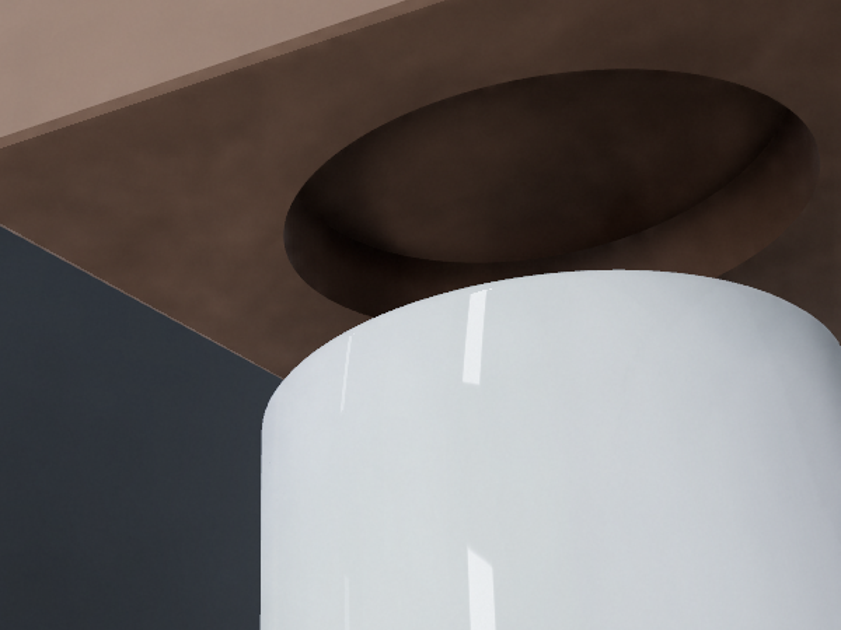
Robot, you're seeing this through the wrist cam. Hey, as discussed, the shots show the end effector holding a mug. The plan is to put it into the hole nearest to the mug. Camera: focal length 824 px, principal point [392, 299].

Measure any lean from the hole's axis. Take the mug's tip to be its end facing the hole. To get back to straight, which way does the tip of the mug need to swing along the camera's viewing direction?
Toward the camera
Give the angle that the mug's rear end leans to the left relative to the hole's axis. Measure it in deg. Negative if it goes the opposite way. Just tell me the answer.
-1
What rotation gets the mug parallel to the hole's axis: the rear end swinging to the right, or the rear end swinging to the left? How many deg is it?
left, 1°
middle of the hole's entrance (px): [541, 236]
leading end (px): [542, 428]
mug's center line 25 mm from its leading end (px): [568, 596]
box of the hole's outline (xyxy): [283, 69, 819, 330]
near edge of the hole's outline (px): [523, 78]
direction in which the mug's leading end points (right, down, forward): [-0.04, -0.83, 0.56]
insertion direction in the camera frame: [-0.06, -0.92, 0.40]
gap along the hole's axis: 3.28 cm
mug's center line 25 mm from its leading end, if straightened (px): [566, 602]
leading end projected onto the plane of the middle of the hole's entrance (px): [517, 239]
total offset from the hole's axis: 0.40 cm
